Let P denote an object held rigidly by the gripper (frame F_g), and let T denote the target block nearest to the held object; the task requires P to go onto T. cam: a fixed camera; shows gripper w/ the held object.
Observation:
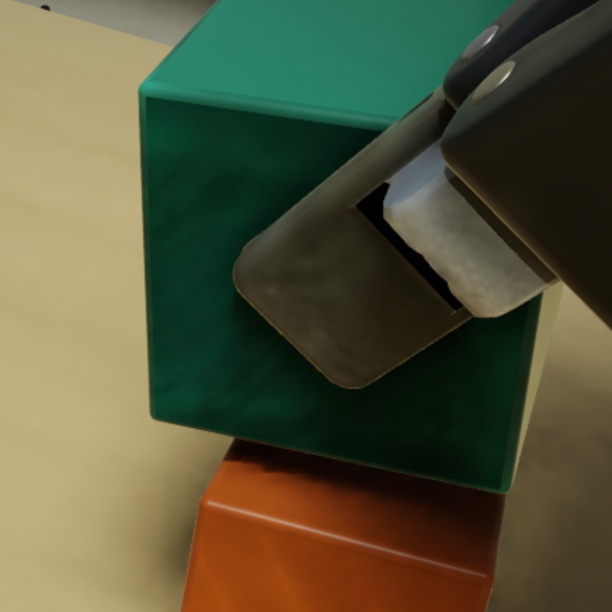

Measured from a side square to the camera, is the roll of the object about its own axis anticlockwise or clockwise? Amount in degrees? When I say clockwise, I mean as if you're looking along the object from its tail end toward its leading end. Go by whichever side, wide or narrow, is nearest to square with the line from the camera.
11° clockwise
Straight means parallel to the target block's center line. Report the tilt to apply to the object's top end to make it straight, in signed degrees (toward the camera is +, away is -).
-11°
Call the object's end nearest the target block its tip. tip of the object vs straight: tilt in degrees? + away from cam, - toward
+11°
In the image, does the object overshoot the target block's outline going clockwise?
Yes.
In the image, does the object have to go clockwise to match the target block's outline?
No.
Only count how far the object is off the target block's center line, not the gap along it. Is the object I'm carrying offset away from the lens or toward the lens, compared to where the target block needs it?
It's offset away from the lens.
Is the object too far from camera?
Yes
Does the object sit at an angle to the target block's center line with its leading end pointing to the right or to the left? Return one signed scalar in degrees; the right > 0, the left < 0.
6
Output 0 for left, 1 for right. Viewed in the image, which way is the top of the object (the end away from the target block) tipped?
0
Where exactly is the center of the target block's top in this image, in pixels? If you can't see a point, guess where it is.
(368,468)
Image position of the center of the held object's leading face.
(367,356)
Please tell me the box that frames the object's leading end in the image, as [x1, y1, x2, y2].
[146, 243, 561, 502]
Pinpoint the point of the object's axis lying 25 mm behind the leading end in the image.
(379,205)
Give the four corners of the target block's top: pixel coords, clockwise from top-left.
(263,377), (516,442), (498,581), (196,498)
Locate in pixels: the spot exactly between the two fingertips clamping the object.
(339,226)
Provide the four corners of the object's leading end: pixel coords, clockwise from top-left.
(258,243), (561,297), (509,502), (146,422)
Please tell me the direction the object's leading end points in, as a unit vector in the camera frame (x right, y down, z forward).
[0.00, 0.82, 0.57]
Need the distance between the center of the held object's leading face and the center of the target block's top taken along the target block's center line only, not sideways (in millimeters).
10.6
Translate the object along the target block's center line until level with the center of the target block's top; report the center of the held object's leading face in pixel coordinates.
(353,420)
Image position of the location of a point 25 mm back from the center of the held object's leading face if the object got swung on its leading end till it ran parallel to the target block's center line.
(403,194)
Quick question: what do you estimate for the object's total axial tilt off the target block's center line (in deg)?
13
